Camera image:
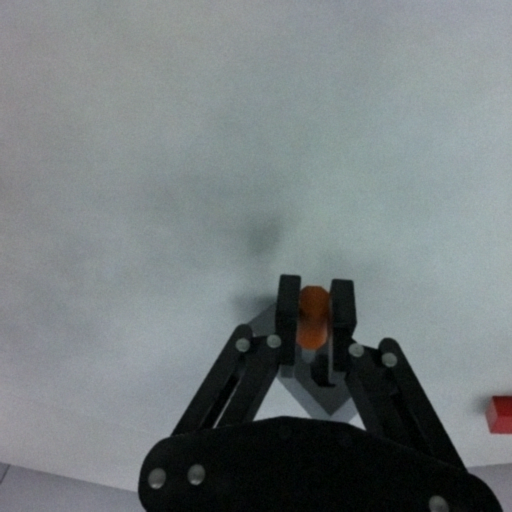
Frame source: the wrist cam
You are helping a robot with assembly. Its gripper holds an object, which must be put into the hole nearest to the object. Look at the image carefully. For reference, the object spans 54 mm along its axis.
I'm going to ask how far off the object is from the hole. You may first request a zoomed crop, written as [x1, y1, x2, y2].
[240, 300, 360, 420]
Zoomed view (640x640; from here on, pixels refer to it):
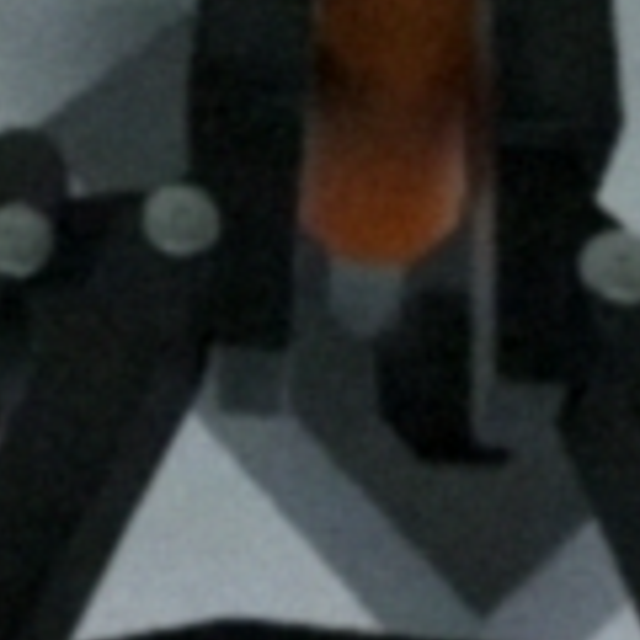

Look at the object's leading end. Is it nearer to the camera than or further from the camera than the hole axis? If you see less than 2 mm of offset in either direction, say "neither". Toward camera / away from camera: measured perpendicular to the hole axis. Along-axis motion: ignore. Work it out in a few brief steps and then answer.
Leading end at (361, 328), hole at (460, 374)
Gap along the axis ≈ 2.2 mm
Pushed straight in, it lands at (362, 338)
Its miss has a component of 38.3 px further from the camera
Scale that way ≈ 10.52 px/mm
Offset = 38.3 / 10.52 = 3.6 mm
So: further

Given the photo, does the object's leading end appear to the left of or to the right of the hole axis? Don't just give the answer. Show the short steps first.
Leading end at (361, 328), hole at (460, 374)
Gap along the axis ≈ 2.2 mm
Pushed straight in, it lands at (362, 338)
Its miss has a component of 95.7 px to the left
Scale that way ≈ 11.15 px/mm
Offset = 95.7 / 11.15 = 8.6 mm
So: left

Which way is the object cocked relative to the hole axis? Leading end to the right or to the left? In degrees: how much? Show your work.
Leading end at (361, 328)
50 mm back along its center line: (391, 28)
If it were straight, that would be at (328, 23)
The difference has a component of 62.6 px to the right
At about 14.06 px/mm, that's 62.6 / 14.06 = 4.5 mm
Its back end leans asin(4.5 / 50) = 5° that way, so its leading end points to the left
So: left, 5 degrees
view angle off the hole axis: 24 degrees
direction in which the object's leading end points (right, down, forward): [0.06, 0.65, 0.76]
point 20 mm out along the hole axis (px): (458, 272)
